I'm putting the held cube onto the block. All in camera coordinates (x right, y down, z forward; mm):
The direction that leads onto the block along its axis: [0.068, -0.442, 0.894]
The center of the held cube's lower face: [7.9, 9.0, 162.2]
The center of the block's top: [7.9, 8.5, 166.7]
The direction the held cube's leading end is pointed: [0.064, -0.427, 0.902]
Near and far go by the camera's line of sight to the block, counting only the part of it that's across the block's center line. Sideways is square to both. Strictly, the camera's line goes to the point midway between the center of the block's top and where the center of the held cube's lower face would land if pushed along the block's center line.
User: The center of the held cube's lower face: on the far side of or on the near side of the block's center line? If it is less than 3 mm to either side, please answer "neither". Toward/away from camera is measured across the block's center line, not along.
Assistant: neither
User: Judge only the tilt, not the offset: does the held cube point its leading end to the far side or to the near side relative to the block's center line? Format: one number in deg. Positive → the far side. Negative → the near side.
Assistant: +1
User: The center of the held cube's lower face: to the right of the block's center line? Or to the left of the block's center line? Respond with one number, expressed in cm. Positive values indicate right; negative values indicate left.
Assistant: +0.03
